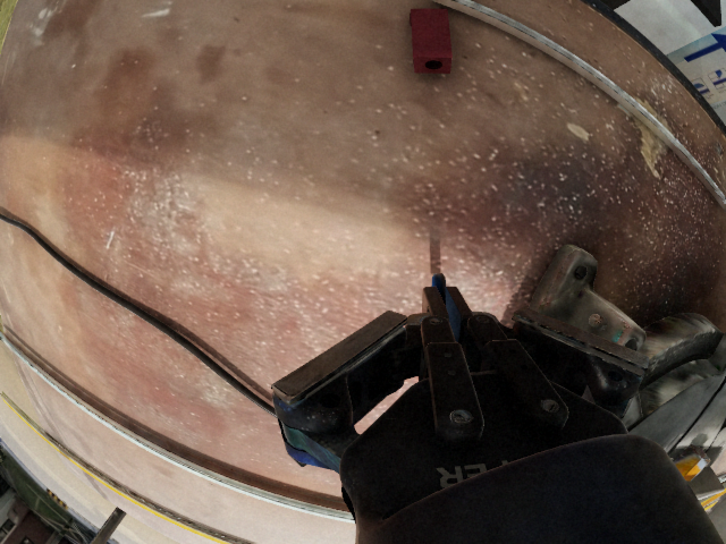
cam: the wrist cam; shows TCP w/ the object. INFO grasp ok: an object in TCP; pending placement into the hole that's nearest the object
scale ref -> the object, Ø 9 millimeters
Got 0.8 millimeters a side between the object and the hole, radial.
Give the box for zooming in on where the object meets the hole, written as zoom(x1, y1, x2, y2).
zoom(250, 0, 600, 350)
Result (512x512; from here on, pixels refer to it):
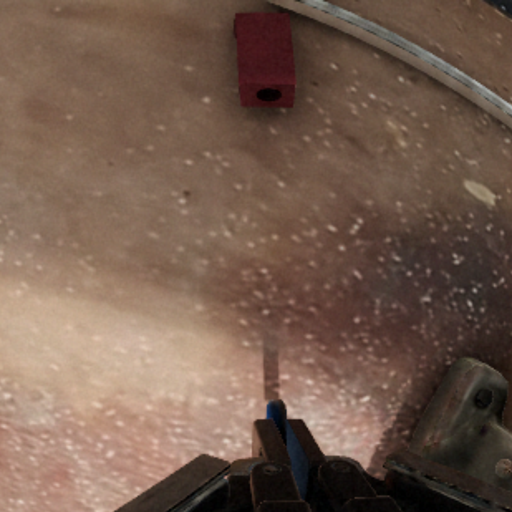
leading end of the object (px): (275, 400)
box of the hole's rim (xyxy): [256, 88, 282, 101]
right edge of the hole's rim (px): (282, 94)
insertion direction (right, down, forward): [0.02, -1.00, -0.09]
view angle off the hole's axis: 58 deg
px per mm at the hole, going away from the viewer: 1.2
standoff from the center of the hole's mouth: 124.9 mm
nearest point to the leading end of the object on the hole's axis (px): (270, 399)
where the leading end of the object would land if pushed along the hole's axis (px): (274, 94)
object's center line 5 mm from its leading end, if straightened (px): (275, 413)
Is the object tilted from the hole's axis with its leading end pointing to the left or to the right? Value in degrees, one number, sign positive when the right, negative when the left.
-5
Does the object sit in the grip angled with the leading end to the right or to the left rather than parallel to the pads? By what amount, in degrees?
0 deg
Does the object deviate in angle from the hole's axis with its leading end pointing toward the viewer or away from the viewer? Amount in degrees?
away, 16 deg
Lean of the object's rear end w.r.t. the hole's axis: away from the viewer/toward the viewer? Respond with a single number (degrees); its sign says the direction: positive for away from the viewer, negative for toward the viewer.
-16
